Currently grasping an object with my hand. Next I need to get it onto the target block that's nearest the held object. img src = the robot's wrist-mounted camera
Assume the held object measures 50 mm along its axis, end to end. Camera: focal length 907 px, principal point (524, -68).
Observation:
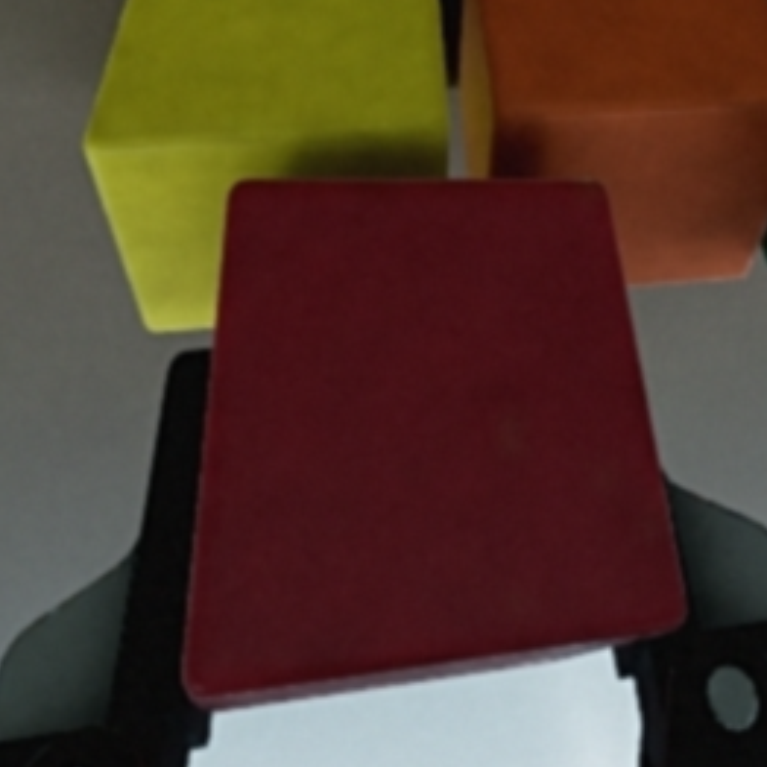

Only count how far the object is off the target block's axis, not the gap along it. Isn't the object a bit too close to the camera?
Yes
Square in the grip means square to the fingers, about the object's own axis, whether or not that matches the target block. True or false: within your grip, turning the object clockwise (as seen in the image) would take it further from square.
True
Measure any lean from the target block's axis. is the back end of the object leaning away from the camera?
yes
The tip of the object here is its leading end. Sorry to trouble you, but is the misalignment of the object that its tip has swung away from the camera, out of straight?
No
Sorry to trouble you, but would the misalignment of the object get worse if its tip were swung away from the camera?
No
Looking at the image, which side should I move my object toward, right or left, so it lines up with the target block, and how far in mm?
Left, 17 mm
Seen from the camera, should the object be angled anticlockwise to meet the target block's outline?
Yes
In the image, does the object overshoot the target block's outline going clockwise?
Yes.
